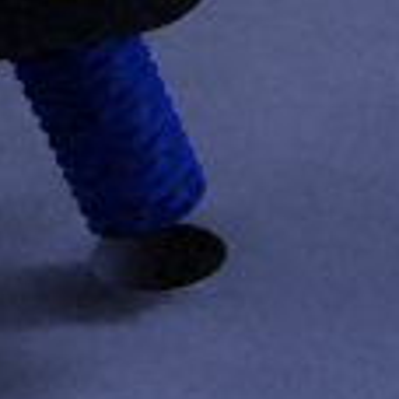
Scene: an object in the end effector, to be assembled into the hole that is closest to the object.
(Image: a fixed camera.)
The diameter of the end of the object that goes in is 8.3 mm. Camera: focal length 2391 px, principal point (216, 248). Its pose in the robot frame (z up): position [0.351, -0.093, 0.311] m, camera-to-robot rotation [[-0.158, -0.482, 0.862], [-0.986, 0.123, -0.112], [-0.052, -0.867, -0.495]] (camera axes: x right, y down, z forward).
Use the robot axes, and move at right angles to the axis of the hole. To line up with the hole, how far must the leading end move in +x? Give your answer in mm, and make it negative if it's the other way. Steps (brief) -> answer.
Move right ≈ 0.3 mm, along [-0.10, -1.00, 0.00]
Move away from the camera ≈ 3.6 mm, along [1.00, -0.10, 0.00]
x: 0.3 × -0.1 + 3.6 × 1.0 = 3.6 mm
=> +3.6
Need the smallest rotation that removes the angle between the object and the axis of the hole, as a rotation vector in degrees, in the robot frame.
[18, -2, 0]
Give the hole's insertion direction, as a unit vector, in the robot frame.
[0.00, 0.00, -1.00]
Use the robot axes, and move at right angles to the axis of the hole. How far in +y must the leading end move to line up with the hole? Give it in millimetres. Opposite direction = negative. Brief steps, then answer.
Move right ≈ 0.3 mm, along [-0.10, -1.00, 0.00]
Move away from the camera ≈ 3.6 mm, along [1.00, -0.10, 0.00]
y: 0.3 × -1.0 + 3.6 × -0.1 = -0.7 mm
=> -0.7
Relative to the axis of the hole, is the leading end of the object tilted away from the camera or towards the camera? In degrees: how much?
0°
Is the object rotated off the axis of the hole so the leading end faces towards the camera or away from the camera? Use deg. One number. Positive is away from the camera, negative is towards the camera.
0
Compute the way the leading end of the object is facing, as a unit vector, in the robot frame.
[-0.03, -0.31, -0.95]
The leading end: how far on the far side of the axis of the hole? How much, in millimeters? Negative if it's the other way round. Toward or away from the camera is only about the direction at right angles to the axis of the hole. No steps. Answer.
-3.6
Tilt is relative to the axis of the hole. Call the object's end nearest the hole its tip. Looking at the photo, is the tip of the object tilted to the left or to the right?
To the right.
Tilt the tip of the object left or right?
Left
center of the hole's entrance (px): (157, 254)
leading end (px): (148, 206)
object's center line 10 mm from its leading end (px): (88, 77)
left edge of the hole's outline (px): (90, 259)
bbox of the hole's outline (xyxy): [90, 221, 224, 288]
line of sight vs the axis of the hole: 60°
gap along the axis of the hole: 5.6 mm
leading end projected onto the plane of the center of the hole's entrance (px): (154, 282)
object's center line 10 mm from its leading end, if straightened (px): (138, 66)
